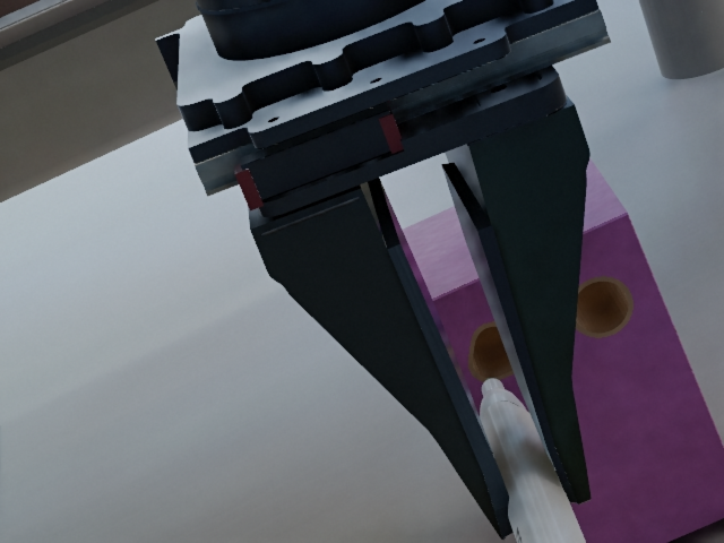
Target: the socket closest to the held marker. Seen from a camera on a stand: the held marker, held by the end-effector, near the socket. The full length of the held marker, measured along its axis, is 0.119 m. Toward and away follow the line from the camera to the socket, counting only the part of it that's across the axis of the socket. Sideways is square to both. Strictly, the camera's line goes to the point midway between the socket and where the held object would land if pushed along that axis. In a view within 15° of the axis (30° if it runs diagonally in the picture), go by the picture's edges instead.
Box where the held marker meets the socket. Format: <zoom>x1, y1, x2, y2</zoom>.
<zoom>390, 310, 560, 480</zoom>
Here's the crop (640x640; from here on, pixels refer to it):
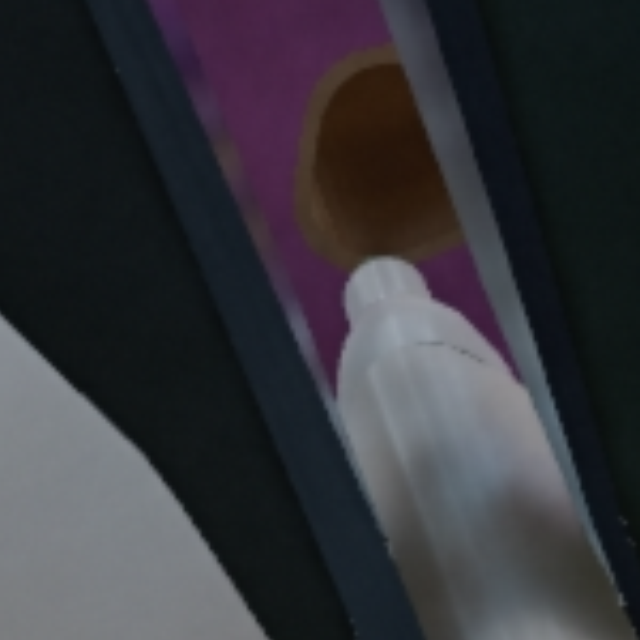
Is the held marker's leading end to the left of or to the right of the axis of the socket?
Left
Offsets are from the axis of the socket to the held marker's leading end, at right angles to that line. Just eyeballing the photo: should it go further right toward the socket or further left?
It should go further right.
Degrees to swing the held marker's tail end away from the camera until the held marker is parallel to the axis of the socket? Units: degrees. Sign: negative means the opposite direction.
0.2
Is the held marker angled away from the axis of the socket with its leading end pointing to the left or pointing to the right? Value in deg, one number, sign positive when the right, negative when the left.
-0.1
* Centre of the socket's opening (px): (405, 161)
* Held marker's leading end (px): (372, 263)
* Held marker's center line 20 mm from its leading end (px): (424, 401)
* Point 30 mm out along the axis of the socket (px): (484, 362)
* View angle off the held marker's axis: 25.3 degrees
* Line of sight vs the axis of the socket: 24.8 degrees
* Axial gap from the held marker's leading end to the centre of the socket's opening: 14 mm
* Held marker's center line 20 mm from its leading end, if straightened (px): (424, 403)
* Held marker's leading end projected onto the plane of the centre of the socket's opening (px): (339, 174)
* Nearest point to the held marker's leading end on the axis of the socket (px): (439, 250)
